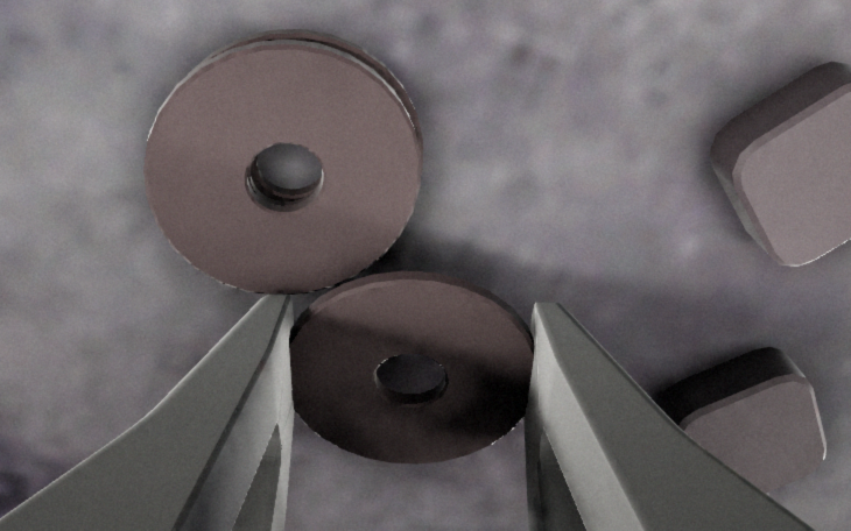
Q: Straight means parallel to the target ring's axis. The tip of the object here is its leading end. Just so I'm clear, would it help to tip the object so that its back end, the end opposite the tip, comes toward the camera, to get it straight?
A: Yes
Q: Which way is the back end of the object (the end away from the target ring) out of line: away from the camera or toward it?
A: Away from the camera
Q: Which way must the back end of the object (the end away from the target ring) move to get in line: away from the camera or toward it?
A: Toward it
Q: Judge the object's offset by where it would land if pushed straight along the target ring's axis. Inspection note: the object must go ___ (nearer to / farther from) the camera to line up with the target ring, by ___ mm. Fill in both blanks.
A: Nearer to, 24.2 mm
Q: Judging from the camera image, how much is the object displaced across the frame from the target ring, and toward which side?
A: 9.4 mm toward the right
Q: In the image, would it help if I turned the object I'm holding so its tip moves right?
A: No
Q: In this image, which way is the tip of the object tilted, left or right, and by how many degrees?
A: Right, 11 degrees
